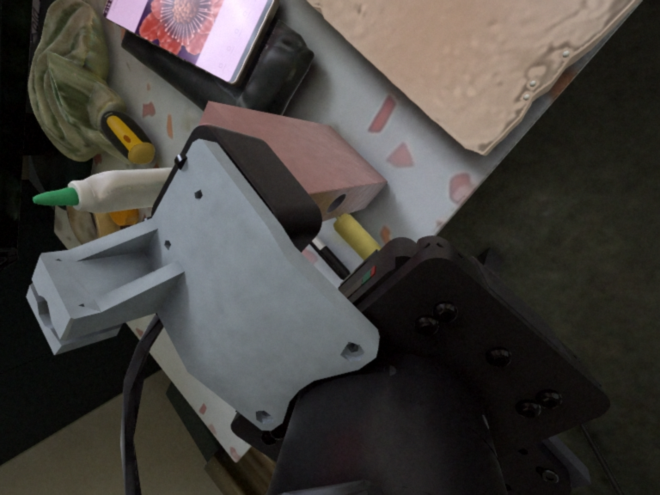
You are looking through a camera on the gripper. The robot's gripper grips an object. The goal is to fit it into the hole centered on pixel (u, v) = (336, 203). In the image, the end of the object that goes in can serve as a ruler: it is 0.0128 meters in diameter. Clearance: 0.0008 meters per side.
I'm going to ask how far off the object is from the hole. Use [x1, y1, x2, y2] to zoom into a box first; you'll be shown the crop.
[290, 180, 390, 280]
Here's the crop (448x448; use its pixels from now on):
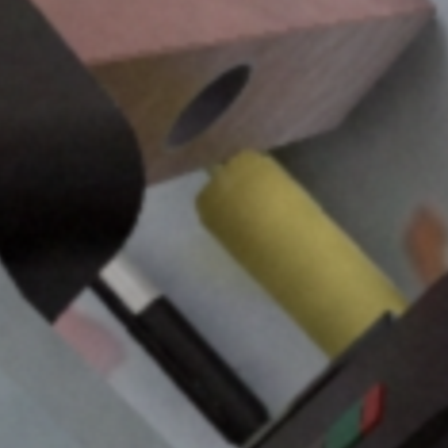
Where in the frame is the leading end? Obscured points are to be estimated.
(220, 176)
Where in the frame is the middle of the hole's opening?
(208, 106)
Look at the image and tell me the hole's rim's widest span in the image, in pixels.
115
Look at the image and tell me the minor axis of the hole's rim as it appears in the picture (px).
32
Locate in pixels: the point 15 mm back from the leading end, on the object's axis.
(299, 257)
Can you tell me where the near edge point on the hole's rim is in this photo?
(198, 93)
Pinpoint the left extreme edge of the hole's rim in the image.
(167, 146)
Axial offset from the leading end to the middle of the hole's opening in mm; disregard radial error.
4.8 mm
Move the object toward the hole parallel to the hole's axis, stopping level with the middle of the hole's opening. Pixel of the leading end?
(196, 151)
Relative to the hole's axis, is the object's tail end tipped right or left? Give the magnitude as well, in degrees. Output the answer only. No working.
0 deg
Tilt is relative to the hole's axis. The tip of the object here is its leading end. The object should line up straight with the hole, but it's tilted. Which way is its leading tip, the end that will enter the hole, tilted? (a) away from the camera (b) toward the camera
b
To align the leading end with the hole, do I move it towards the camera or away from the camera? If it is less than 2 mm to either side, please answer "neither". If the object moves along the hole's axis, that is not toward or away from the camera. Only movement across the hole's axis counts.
towards
